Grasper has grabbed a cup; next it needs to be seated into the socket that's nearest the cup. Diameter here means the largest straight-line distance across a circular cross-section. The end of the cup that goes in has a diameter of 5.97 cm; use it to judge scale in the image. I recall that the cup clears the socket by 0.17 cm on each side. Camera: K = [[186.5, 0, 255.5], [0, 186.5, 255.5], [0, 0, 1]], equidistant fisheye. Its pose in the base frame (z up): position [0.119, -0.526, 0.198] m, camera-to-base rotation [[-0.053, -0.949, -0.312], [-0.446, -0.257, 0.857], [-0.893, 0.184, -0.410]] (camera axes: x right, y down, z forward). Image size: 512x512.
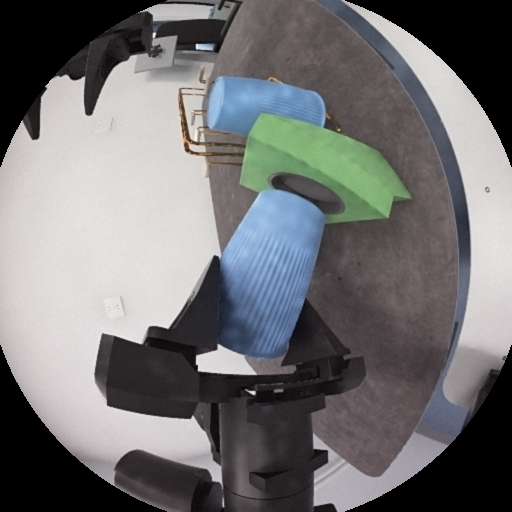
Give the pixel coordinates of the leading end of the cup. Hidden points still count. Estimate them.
(292, 207)
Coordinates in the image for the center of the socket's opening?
(305, 195)
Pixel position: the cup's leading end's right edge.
(324, 221)
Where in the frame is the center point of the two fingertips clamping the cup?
(260, 275)
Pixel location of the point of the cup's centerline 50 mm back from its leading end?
(268, 264)
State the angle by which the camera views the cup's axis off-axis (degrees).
71°
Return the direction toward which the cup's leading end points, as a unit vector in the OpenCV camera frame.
[0.40, -0.92, 0.02]
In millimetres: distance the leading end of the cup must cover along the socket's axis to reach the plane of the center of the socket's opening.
15.3 mm
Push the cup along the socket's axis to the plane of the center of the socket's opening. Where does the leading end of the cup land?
(299, 191)
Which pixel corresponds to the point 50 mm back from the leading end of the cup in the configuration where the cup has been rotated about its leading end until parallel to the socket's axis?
(268, 264)
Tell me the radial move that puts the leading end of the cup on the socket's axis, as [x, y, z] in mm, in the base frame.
[-3.9, -0.4, -6.6]
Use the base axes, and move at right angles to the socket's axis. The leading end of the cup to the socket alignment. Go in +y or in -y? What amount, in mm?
-y, 0.4 mm
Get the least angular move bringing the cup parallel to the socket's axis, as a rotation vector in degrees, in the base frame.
[-2, -2, -3]
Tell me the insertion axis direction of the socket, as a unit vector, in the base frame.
[0.86, 0.02, -0.50]
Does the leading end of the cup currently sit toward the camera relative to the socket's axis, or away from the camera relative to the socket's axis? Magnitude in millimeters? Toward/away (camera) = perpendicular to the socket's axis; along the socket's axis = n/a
Can't tell exactly from this view: probably between 14.0 mm toward and 3.0 mm toward. I'd look again from closer, or from another side.
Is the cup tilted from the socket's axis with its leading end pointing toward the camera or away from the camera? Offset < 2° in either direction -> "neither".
Away
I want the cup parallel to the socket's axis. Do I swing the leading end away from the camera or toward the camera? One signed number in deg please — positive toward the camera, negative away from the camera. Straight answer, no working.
4
